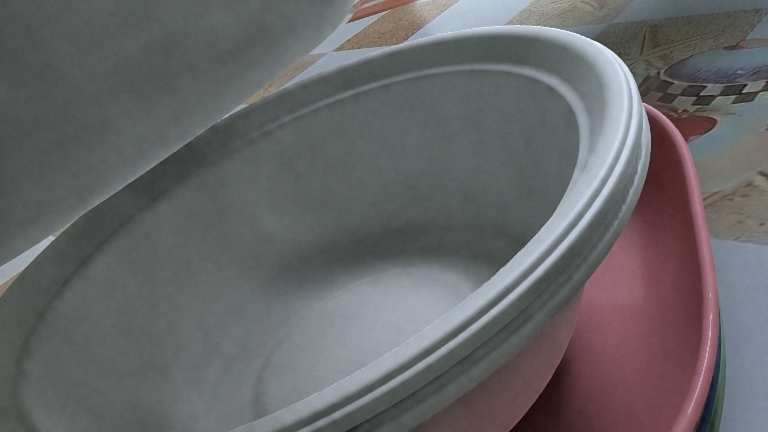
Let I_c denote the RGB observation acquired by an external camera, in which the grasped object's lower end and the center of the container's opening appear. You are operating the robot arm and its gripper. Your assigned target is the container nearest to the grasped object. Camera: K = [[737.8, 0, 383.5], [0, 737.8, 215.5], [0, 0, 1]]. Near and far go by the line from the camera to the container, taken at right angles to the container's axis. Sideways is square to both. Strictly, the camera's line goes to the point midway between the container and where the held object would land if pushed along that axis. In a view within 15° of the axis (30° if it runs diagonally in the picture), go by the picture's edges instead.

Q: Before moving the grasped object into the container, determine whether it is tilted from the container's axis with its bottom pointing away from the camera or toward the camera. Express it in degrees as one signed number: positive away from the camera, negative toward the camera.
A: -12
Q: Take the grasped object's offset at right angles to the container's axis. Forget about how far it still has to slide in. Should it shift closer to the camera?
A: No
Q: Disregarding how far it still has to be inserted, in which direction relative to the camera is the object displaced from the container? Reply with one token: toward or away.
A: toward
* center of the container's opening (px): (276, 190)
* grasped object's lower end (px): (172, 145)
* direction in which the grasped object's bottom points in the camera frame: [0.55, 0.79, 0.27]
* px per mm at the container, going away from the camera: 1.9
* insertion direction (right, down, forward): [0.40, 0.80, 0.45]
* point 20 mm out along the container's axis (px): (225, 101)
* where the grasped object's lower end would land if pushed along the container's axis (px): (223, 226)
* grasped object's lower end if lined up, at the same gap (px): (229, 109)
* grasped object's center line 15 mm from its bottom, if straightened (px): (125, 71)
